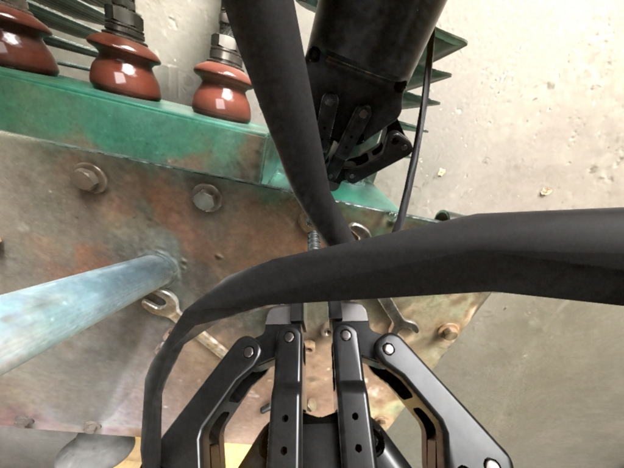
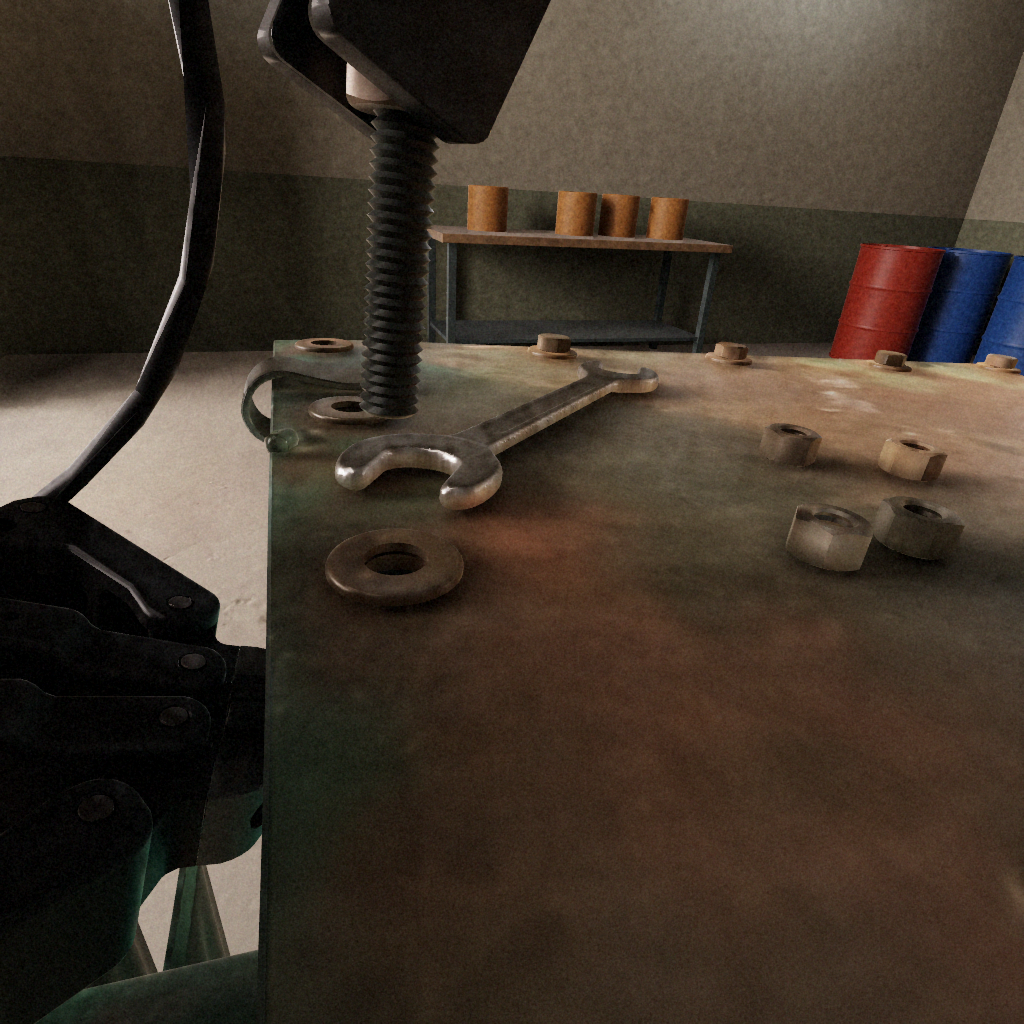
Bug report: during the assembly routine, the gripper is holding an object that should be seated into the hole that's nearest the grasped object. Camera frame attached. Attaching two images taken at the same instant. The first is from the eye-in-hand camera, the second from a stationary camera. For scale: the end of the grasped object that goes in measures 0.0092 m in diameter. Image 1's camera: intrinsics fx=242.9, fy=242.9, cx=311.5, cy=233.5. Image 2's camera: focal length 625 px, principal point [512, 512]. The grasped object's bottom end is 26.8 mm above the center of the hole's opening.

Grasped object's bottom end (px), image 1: [313, 235]
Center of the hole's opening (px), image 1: [312, 221]
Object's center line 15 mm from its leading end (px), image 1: [314, 246]
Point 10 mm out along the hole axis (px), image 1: [312, 227]
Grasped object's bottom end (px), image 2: [388, 412]
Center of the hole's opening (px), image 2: [395, 559]
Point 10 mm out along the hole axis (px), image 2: [396, 507]
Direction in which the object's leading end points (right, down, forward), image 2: [-0.14, 0.90, 0.40]
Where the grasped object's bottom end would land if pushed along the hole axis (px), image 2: [386, 560]
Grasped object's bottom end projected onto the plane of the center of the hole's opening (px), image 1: [312, 220]
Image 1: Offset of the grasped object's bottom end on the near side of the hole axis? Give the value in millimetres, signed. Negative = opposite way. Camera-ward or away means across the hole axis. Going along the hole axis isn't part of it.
1.6
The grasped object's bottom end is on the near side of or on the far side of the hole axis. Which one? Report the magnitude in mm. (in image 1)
Near side, 1.6 mm
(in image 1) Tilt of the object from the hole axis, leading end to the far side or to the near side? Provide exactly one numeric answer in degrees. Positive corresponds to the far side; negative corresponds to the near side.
-3
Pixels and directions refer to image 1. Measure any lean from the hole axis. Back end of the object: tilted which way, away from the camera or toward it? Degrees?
Away from the camera, 3°
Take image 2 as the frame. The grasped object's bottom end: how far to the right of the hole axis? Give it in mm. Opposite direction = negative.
-1.6
